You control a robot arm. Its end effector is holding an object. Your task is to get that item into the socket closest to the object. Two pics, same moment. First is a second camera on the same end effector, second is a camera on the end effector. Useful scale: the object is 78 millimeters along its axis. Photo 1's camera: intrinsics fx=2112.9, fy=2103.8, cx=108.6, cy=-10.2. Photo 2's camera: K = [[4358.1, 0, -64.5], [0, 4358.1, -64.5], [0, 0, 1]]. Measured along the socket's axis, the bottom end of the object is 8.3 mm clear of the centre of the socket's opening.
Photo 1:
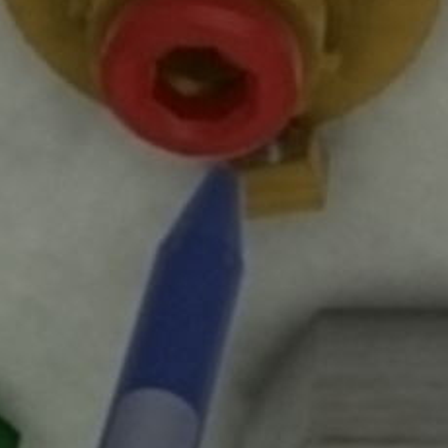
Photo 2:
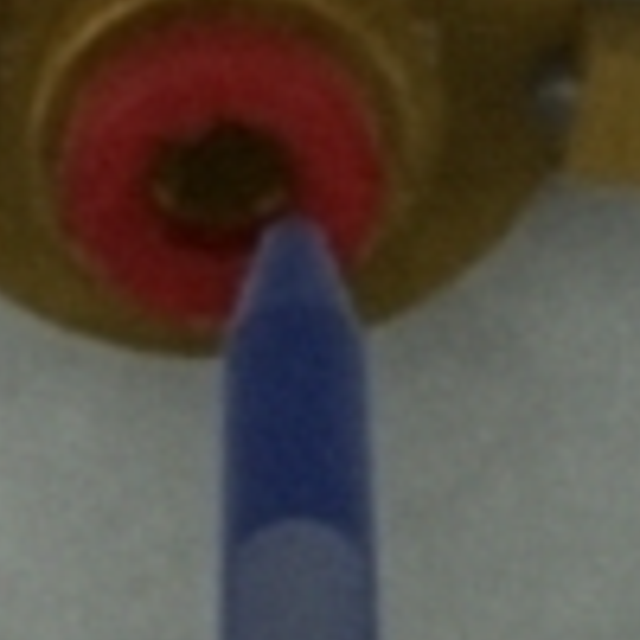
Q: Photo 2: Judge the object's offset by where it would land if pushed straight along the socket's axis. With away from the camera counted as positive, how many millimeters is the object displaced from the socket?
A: -2 mm
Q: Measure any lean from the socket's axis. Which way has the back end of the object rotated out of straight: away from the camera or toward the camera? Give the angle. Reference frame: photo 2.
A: Away from the camera, 5°
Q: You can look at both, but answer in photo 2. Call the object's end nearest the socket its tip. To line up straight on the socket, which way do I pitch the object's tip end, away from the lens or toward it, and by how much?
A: Away from the lens, 5°
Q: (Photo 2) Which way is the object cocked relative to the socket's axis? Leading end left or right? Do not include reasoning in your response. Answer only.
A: right
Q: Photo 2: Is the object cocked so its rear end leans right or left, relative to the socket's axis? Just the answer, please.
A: left
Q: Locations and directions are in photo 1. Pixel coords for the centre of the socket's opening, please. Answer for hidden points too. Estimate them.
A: (197, 92)
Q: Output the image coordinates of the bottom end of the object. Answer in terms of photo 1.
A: (223, 178)
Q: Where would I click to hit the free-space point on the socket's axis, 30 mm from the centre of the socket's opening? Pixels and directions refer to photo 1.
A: (157, 332)
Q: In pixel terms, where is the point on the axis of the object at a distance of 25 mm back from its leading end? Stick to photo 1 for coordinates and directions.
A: (165, 389)
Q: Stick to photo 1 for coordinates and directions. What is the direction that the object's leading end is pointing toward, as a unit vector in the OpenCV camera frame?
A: [0.22, -0.60, 0.77]
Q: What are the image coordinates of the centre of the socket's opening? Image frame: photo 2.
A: (222, 199)
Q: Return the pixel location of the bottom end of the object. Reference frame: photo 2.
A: (293, 243)
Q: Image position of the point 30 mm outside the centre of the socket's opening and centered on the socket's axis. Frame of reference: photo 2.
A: (233, 495)
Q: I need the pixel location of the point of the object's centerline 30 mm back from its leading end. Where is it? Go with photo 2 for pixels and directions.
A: (299, 599)
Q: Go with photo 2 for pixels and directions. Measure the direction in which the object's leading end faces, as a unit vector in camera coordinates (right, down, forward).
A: [0.06, -0.51, 0.86]
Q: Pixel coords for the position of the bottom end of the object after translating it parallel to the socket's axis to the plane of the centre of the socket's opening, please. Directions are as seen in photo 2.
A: (288, 168)
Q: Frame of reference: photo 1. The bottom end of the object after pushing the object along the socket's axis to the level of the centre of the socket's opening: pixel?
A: (232, 117)
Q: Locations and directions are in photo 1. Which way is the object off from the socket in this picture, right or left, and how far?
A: Right, 3 mm
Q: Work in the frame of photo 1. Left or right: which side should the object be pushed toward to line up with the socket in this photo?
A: left
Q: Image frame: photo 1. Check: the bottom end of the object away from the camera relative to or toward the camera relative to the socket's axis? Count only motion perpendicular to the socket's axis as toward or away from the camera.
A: away
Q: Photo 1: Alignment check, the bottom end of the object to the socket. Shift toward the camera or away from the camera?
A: toward
